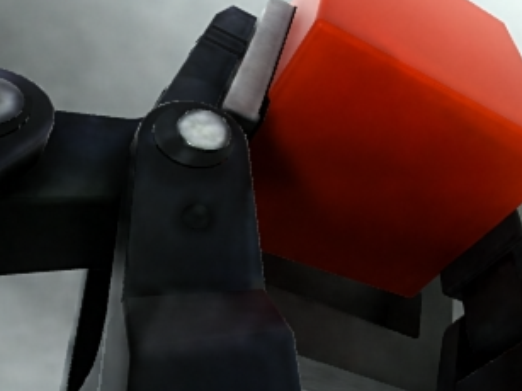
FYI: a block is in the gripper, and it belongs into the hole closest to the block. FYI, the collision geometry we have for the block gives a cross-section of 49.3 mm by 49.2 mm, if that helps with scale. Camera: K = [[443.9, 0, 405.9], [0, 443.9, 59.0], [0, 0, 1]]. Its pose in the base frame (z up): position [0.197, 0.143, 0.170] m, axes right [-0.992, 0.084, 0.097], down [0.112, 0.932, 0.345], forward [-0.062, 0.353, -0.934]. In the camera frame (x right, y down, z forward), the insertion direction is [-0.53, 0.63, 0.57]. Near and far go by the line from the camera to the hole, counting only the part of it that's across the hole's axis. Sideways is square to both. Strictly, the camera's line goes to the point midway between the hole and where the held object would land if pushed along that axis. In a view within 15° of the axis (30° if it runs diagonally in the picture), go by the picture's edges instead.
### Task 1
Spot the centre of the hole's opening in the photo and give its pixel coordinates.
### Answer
(346, 202)
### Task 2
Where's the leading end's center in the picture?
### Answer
(321, 173)
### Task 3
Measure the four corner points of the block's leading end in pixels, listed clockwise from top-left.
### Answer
(249, 71), (400, 142), (411, 301), (182, 228)
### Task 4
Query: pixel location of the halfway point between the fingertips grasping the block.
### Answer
(372, 84)
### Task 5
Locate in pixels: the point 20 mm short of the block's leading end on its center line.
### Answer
(364, 119)
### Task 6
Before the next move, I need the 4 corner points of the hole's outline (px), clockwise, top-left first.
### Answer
(288, 92), (432, 165), (418, 340), (209, 262)
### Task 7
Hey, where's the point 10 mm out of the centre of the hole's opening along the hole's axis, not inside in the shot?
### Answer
(364, 184)
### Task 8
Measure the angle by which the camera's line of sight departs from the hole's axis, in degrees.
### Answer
37
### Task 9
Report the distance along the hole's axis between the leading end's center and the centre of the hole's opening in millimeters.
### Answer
7.4 mm
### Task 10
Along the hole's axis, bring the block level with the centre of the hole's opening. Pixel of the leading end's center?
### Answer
(308, 187)
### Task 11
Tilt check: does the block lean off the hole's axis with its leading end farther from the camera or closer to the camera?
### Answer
Closer
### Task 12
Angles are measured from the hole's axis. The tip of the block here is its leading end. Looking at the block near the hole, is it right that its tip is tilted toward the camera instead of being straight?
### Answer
Yes
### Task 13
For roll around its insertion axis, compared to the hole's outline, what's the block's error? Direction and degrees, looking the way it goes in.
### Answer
Counterclockwise 5°
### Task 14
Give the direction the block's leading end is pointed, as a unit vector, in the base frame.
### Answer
[0.61, 0.76, -0.20]
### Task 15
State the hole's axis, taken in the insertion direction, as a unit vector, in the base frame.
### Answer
[0.56, 0.74, -0.37]
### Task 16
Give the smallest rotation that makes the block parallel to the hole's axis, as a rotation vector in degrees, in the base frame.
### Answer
[-8, 6, 1]
